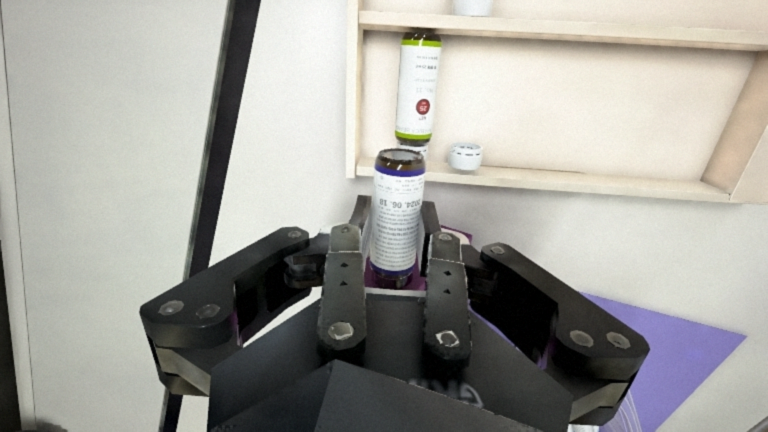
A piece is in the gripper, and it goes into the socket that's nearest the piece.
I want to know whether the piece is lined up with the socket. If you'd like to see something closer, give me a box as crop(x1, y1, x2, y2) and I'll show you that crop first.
crop(250, 100, 510, 360)
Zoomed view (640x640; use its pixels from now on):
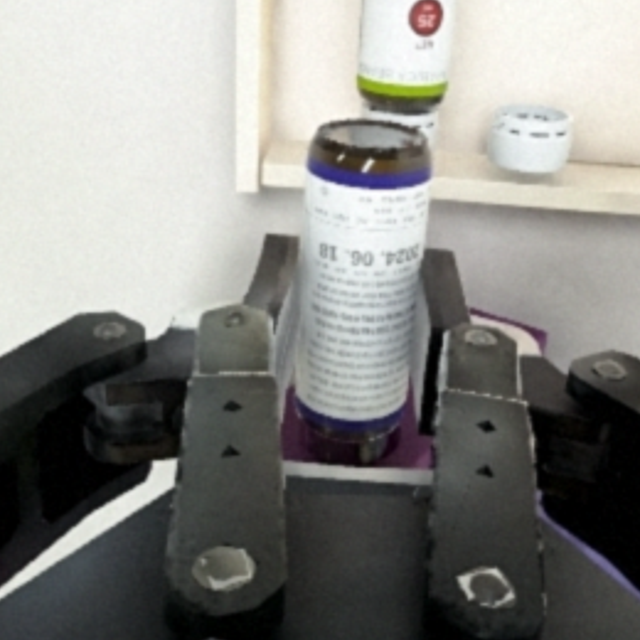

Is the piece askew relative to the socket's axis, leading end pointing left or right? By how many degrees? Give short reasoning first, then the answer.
Leading end at (346, 440)
50 mm back along its center line: (363, 232)
If it were straight, that would be at (359, 231)
The difference has a component of 3.8 px right
At about 5.07 px/mm, that's 3.8 / 5.07 = 0.7 mm
Its rear end leans asin(0.7 / 50) = 1° that way, so its leading end points left
So: 1 degree left

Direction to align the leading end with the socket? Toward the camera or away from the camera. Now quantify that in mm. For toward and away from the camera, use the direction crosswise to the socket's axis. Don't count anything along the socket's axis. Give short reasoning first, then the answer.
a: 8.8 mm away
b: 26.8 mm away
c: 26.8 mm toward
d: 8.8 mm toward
Leading end at (346, 440), socket at (348, 431)
Gap along the axis ≈ 3.7 mm
Pushed straight in, it lands at (345, 453)
Its miss has a component of 22.9 px toward the camera
Scale that way ≈ 2.59 px/mm
Offset = 22.9 / 2.59 = 8.8 mm
So: a

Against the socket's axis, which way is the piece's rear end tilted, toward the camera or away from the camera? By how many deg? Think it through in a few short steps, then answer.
Leading end at (346, 440)
50 mm back along its center line: (363, 232)
If it were straight, that would be at (359, 231)
The difference has a component of 0.6 px toward the camera
At about 1.88 px/mm, that's 0.6 / 1.88 = 0.3 mm
Its rear end leans asin(0.3 / 50) = 0° that way
So: 0 degrees
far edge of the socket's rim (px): (350, 401)
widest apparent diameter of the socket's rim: 107 px
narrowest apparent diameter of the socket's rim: 62 px
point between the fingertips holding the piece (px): (358, 286)
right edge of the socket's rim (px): (402, 434)
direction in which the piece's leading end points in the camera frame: [-0.06, 0.90, 0.44]
